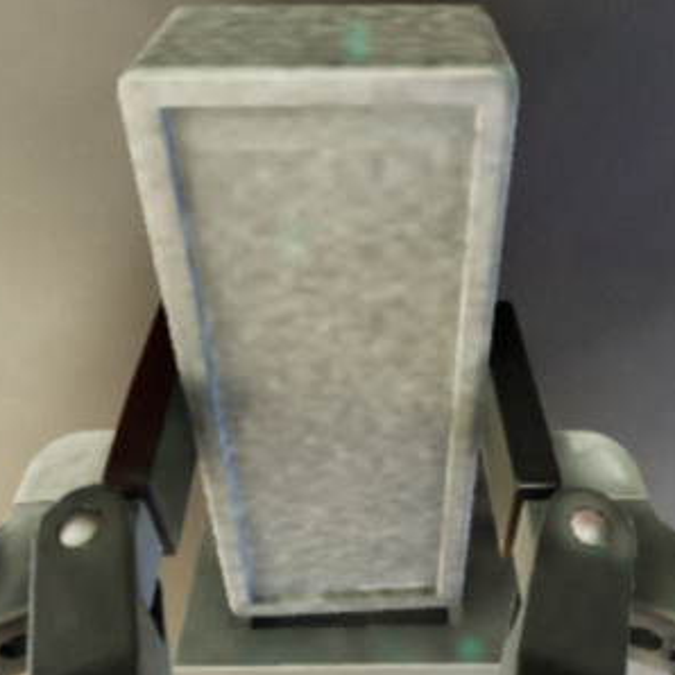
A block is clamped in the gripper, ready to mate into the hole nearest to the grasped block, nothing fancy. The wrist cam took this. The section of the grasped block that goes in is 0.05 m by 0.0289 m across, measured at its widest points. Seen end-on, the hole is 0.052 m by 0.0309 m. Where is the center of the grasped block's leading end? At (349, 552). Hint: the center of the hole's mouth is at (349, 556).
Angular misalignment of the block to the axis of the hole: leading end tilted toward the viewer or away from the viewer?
toward
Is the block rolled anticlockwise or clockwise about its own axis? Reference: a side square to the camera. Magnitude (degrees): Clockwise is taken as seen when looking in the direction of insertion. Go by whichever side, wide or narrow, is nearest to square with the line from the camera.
3° clockwise
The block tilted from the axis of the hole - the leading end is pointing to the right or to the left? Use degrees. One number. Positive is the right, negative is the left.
1
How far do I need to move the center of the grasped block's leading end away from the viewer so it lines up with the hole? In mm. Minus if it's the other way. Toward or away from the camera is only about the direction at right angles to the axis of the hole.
0.2
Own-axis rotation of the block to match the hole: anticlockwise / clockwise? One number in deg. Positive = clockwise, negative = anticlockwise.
1
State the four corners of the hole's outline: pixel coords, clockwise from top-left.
(249, 495), (453, 495), (464, 627), (227, 629)
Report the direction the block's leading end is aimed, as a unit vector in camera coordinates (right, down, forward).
[-0.02, 0.85, 0.53]
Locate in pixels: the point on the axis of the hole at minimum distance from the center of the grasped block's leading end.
(349, 551)
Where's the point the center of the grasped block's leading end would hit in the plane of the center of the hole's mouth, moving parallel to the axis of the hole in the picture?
(349, 557)
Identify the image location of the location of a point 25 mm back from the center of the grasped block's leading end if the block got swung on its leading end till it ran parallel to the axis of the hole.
(348, 494)
